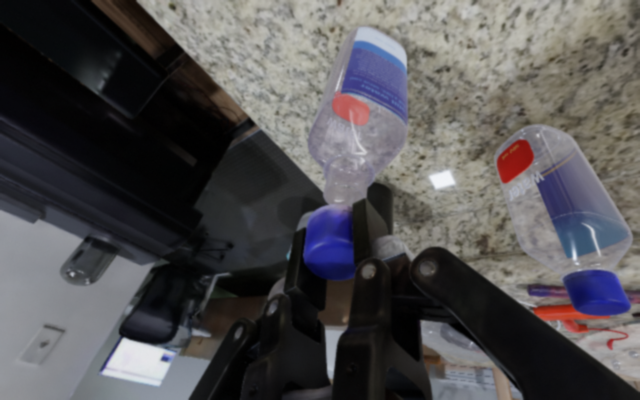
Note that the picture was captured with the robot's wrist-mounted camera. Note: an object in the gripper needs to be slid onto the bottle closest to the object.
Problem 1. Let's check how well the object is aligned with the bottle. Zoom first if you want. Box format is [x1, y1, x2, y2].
[230, 130, 400, 300]
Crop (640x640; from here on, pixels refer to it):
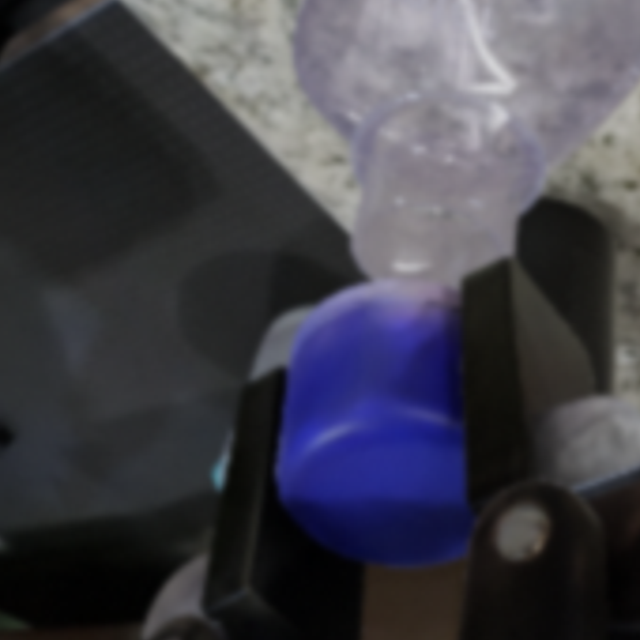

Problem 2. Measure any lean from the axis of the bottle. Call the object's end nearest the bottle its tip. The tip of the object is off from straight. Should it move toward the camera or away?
toward

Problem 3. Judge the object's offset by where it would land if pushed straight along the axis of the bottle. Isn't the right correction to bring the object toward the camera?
No

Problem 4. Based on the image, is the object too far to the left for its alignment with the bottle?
Yes

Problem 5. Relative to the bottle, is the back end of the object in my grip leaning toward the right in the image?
Yes

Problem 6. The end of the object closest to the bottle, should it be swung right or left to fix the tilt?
It should be swung right.
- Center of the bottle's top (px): (430, 254)
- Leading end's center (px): (402, 364)
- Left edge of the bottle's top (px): (349, 239)
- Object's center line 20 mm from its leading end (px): (399, 479)
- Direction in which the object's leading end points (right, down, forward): [0.07, -0.61, 0.79]
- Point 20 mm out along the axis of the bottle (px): (411, 361)
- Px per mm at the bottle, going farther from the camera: 4.1
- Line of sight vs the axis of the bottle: 51.0 deg
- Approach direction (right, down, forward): [0.19, -0.77, 0.61]
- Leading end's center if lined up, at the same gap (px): (407, 382)
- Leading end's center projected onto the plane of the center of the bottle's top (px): (426, 235)
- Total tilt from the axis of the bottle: 15.5 deg
